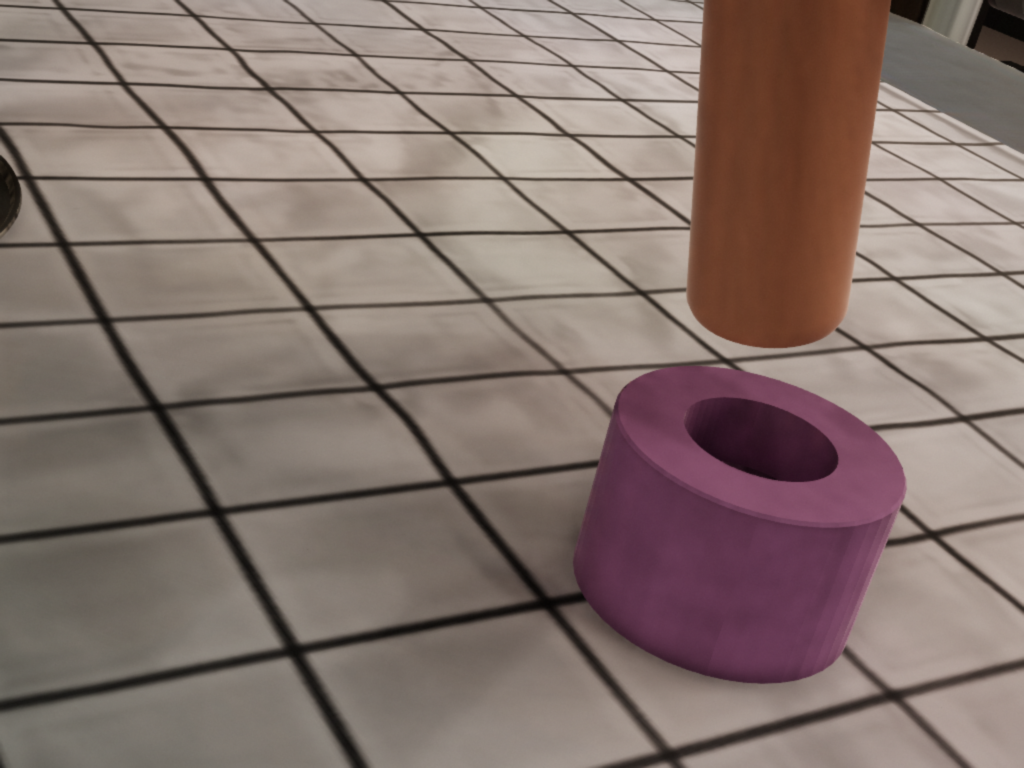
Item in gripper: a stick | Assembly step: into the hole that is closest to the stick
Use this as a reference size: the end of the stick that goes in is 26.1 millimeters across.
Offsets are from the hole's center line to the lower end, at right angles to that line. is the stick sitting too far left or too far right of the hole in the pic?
too far left

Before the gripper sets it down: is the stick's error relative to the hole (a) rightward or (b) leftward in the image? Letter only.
b

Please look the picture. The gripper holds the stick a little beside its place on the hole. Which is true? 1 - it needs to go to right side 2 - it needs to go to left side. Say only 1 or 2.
1

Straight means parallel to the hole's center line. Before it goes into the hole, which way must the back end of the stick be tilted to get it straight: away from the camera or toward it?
The back end must be tilted 12° away from the camera.

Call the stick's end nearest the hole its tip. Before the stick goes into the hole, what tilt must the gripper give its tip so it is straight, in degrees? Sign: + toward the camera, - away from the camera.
+12°

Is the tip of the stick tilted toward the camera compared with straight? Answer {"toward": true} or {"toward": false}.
{"toward": false}

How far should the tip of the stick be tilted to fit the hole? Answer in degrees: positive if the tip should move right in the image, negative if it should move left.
-10°

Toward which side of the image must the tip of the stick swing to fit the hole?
Left

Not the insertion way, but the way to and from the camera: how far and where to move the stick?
6 mm farther from the camera

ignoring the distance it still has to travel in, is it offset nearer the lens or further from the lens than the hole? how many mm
nearer the lens, 6 mm
